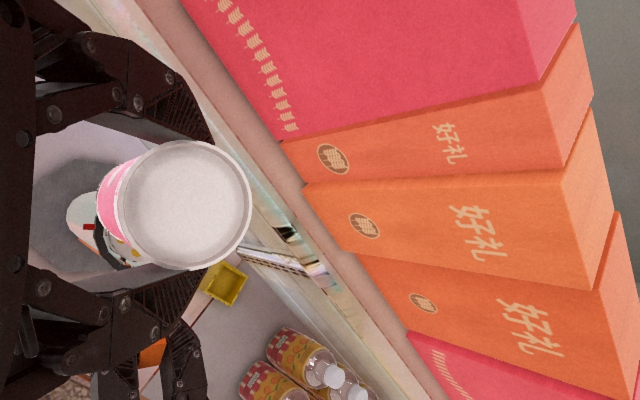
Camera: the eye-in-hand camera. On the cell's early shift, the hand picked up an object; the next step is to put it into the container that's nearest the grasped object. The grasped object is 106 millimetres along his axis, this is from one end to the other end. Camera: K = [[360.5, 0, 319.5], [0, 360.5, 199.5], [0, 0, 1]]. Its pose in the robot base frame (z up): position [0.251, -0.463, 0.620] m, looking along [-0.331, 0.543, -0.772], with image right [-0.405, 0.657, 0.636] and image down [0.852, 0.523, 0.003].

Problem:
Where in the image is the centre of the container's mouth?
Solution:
(149, 229)
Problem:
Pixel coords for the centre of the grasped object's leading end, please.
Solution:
(145, 202)
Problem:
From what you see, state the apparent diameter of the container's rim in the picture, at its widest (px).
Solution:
85 px
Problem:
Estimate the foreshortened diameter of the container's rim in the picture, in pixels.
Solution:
78 px
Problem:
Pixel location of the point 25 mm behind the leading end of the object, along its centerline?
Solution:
(153, 202)
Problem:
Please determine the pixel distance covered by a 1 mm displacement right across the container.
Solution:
1.3
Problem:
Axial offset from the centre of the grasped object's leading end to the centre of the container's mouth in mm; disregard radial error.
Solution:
Hard to tell when looking along the axis: probably 26 to 60 mm. A look from the side would settle it.
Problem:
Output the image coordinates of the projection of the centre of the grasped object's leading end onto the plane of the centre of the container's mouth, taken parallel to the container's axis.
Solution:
(131, 201)
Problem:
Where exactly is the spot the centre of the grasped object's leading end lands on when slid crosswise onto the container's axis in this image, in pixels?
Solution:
(166, 233)
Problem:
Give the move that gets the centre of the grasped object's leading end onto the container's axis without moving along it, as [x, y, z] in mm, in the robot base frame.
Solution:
[12.2, 23.7, 0.0]
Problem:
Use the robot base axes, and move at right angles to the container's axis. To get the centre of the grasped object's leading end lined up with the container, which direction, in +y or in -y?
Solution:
+y
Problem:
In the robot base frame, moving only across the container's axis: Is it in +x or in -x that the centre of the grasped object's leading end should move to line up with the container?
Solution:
+x
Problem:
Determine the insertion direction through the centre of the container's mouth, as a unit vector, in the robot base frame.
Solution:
[0.00, 0.00, -1.00]
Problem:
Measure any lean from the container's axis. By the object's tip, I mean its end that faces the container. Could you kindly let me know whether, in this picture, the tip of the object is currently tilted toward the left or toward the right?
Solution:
The tip is tilted toward the right.
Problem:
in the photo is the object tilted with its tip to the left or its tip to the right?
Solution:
right
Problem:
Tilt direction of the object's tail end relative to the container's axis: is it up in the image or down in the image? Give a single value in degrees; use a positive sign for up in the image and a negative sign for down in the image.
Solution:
0
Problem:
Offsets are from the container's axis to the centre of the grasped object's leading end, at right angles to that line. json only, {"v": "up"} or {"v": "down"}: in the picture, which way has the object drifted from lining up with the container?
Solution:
{"v": "up"}
